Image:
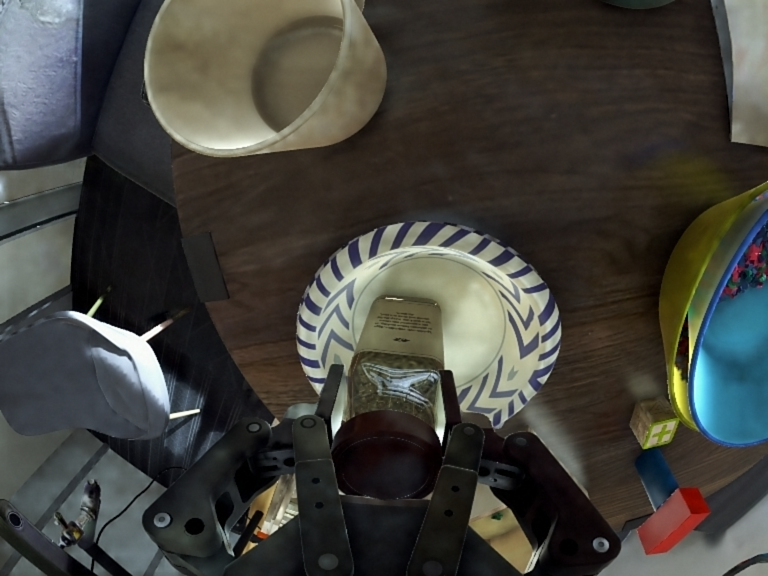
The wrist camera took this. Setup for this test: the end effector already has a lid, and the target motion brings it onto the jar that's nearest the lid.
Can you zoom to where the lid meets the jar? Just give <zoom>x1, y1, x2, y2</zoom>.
<zoom>300, 390, 460, 550</zoom>
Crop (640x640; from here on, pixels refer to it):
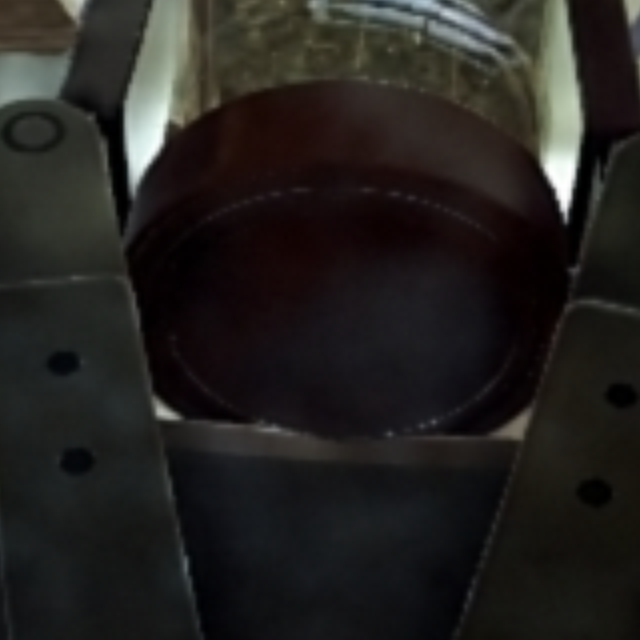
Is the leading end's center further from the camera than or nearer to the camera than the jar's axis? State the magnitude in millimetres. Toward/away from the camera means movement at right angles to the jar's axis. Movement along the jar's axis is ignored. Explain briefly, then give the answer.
Leading end at (346, 244), jar at (350, 203)
Gap along the axis ≈ 6.2 mm
Pushed straight on, it lands at (353, 200)
Its miss has a component of 3.3 px nearer to the camera
Scale that way ≈ 6.67 px/mm
Offset = 3.3 / 6.67 = 0.5 mm
Answer: Nearer, 0.5 mm
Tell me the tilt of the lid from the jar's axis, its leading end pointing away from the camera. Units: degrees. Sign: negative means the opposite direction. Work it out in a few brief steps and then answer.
Leading end at (346, 244)
10 mm back along its center line: (342, 316)
If it were straight, that would be at (334, 320)
The difference has a component of 4.5 px nearer to the camera
At about 6.57 px/mm, that's 4.5 / 6.57 = 0.7 mm
Its tail end leans asin(0.7 / 10) = 4° that way, so its leading end points further from the camera
Answer: 4
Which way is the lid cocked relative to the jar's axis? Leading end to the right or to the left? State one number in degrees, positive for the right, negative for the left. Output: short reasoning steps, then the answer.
Leading end at (346, 244)
10 mm back along its center line: (342, 316)
If it were straight, that would be at (334, 320)
The difference has a component of 7.0 px to the right
At about 10.8 px/mm, that's 7.0 / 10.8 = 0.6 mm
Its tail end leans asin(0.6 / 10) = 3° that way, so its leading end points to the left
Answer: -3
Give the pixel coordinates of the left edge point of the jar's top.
(170, 173)
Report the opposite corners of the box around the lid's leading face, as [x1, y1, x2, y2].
[132, 75, 565, 383]
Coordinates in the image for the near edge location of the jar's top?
(371, 70)
